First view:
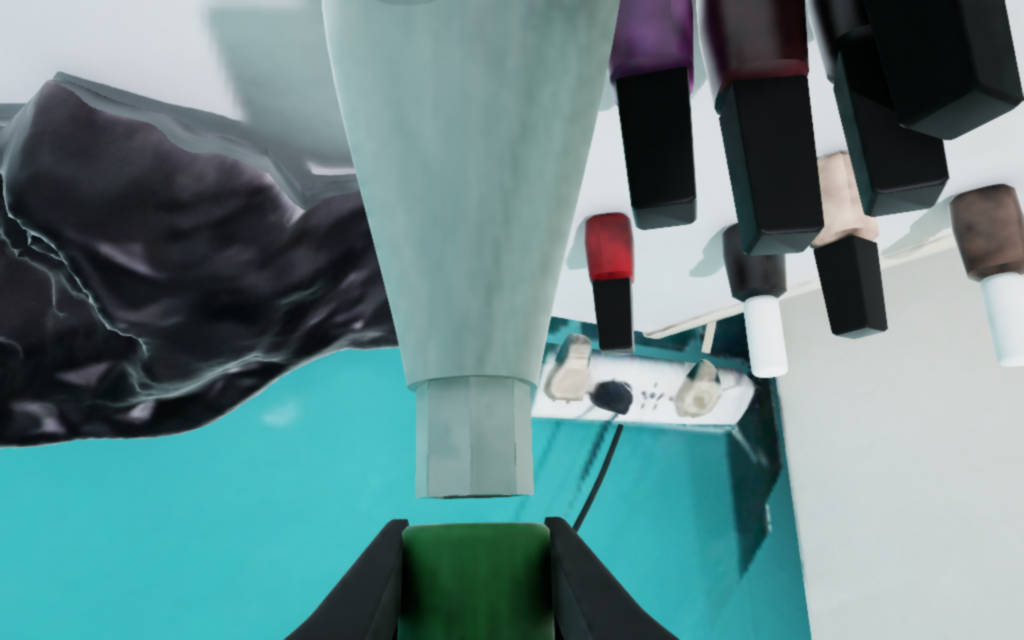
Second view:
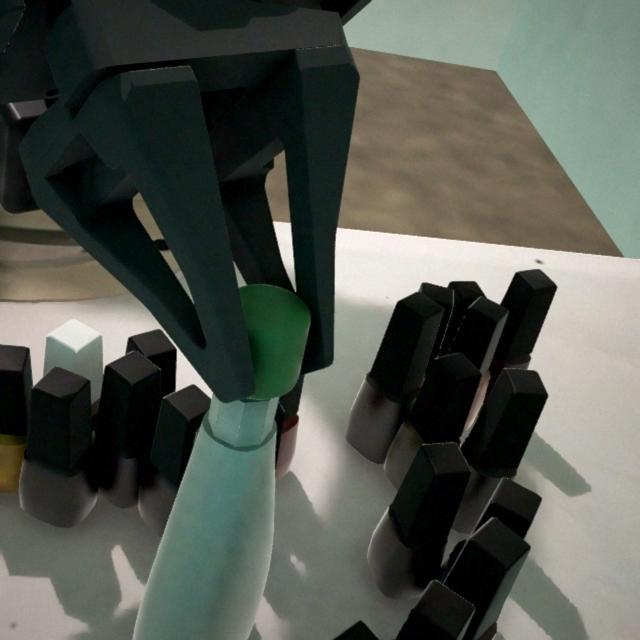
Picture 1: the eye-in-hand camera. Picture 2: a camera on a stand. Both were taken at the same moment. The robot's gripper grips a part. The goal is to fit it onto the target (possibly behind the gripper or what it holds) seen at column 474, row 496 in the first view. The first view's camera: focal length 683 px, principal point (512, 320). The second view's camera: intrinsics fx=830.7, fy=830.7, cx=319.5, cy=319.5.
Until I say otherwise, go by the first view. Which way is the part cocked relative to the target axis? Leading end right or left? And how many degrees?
Right, 1°

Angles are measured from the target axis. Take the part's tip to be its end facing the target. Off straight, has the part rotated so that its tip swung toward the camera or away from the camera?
Away from the camera

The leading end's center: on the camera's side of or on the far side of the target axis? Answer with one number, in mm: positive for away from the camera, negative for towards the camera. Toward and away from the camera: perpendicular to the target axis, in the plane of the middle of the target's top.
1.9

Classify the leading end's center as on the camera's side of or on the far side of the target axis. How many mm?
Far side, 1.9 mm
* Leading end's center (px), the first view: (476, 524)
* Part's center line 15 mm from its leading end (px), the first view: (476, 630)
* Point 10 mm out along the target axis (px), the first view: (475, 566)
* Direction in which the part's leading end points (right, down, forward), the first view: [-0.02, -0.95, 0.31]
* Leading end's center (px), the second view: (255, 373)
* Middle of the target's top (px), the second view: (248, 380)
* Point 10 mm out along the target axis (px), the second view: (254, 352)
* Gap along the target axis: 4.0 mm
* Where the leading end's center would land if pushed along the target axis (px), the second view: (253, 384)
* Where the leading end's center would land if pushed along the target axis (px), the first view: (475, 497)

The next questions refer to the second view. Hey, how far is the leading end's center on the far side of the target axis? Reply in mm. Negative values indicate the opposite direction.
-1.3

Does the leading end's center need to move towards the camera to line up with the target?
No
